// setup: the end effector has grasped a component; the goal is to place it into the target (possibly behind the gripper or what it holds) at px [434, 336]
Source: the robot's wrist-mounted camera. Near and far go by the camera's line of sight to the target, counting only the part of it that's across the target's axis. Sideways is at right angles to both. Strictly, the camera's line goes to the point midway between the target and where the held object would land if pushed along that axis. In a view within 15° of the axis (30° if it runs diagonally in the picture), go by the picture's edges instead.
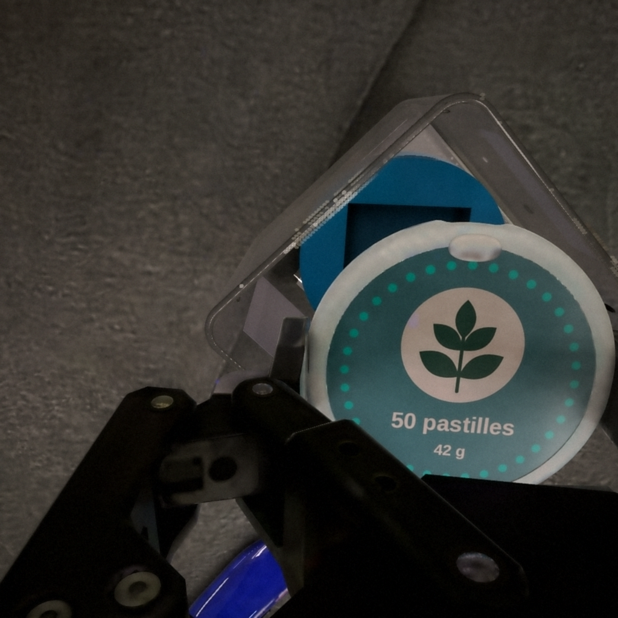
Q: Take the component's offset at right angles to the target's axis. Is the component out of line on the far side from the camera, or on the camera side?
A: On the camera side, 0.8 mm.
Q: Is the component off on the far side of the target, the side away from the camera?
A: No
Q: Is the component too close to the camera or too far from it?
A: Too close
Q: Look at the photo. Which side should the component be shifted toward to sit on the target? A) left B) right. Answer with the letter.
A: A
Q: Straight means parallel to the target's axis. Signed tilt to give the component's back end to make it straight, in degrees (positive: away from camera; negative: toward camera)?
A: +10°
